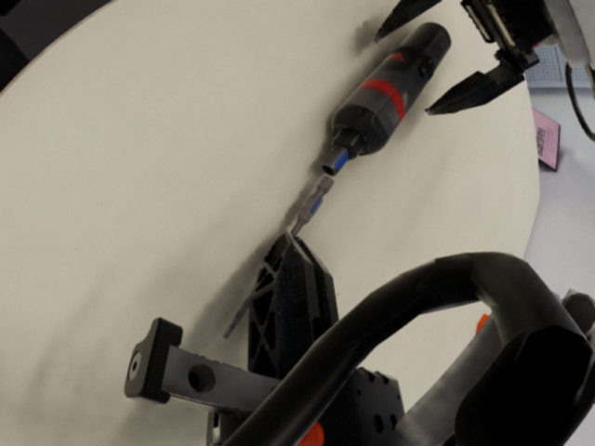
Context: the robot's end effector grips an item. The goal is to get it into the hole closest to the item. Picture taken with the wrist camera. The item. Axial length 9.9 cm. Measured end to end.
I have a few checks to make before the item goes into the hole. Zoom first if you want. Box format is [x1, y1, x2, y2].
[270, 140, 370, 240]
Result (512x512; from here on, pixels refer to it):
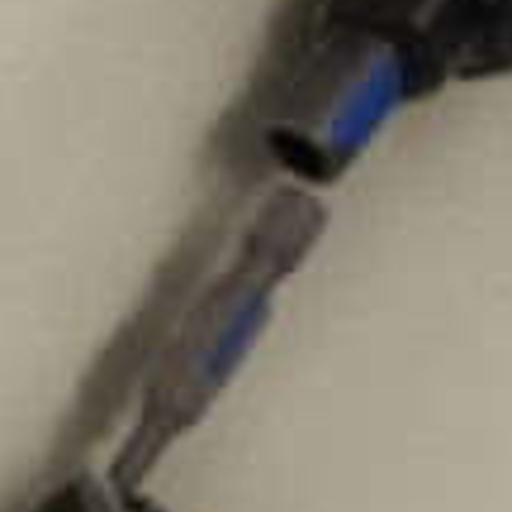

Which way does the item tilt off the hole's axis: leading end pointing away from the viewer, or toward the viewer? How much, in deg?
Toward, 6°

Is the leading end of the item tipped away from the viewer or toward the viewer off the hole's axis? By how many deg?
Toward, 6°

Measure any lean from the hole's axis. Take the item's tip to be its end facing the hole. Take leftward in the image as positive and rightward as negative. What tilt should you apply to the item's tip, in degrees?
-4°

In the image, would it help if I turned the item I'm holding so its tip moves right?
Yes

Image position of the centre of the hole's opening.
(296, 154)

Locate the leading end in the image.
(305, 198)

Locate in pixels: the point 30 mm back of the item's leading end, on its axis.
(147, 441)

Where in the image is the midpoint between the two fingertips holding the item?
(105, 501)

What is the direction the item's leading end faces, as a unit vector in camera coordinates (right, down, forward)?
[0.54, -0.83, 0.14]

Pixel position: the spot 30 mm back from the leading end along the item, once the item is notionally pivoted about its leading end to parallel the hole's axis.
(132, 424)

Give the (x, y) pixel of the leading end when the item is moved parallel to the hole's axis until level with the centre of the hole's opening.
(325, 172)
